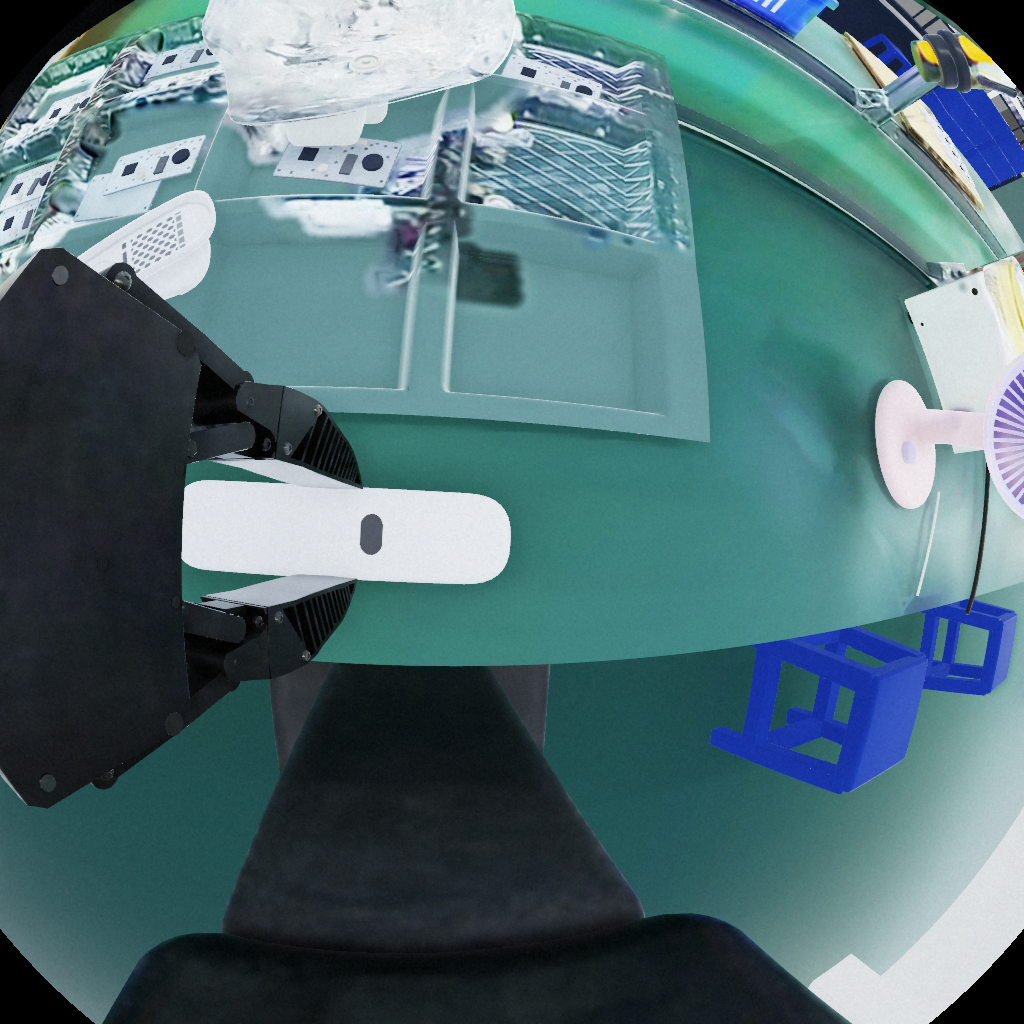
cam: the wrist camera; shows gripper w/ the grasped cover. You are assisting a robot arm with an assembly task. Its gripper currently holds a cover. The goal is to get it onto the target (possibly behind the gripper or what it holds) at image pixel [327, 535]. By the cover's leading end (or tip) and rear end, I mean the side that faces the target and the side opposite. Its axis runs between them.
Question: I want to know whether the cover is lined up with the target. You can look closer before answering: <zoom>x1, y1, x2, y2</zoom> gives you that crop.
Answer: <zoom>40, 290, 600, 850</zoom>
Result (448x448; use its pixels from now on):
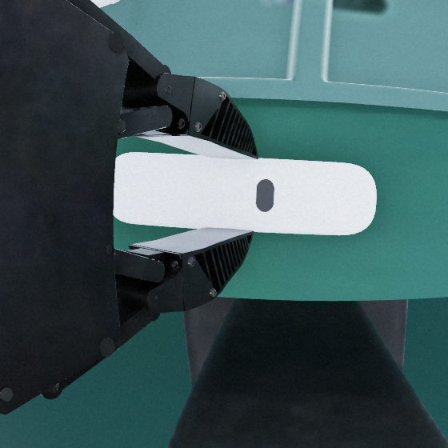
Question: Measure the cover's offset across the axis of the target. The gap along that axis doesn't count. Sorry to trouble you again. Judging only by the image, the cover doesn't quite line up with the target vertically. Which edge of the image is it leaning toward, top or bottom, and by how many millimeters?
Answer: Top, 1.8 mm
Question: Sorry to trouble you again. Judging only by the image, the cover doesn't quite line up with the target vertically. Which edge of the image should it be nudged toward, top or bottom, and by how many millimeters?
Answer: Bottom, 1.8 mm
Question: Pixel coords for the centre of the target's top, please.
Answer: (229, 196)
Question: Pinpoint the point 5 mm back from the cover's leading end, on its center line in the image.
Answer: (231, 193)
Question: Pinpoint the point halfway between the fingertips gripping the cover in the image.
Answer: (234, 193)
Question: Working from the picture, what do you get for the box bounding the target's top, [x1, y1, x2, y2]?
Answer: [106, 158, 368, 234]
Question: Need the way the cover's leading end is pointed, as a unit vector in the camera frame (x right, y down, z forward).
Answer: [-0.21, 0.03, 0.98]
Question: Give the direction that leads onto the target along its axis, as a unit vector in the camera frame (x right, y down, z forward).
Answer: [-0.23, 0.01, 0.97]
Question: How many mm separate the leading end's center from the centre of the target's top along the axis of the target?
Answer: Unclear from nearly end-on: about 0 to 16 mm. A side view would help.
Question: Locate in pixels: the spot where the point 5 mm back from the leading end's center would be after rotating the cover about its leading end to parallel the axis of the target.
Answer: (231, 193)
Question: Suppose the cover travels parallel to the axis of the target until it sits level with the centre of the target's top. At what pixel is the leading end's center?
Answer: (233, 193)
